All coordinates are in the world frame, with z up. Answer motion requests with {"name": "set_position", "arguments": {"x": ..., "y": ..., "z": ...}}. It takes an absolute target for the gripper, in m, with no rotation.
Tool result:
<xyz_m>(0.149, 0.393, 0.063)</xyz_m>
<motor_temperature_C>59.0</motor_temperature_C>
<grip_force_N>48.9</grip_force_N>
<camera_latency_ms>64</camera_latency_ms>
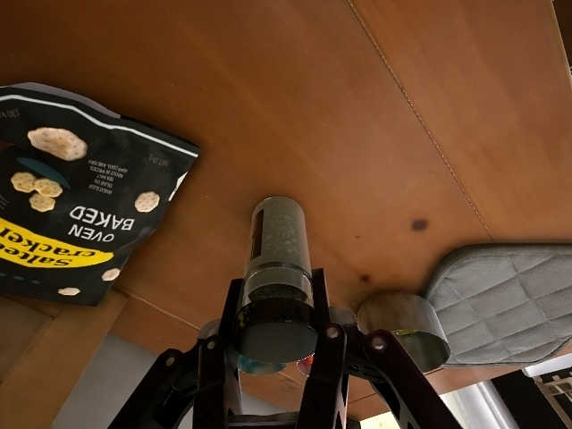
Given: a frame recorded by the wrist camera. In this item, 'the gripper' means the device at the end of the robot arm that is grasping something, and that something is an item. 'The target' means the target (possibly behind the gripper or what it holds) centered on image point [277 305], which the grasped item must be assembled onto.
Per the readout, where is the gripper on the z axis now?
0.063
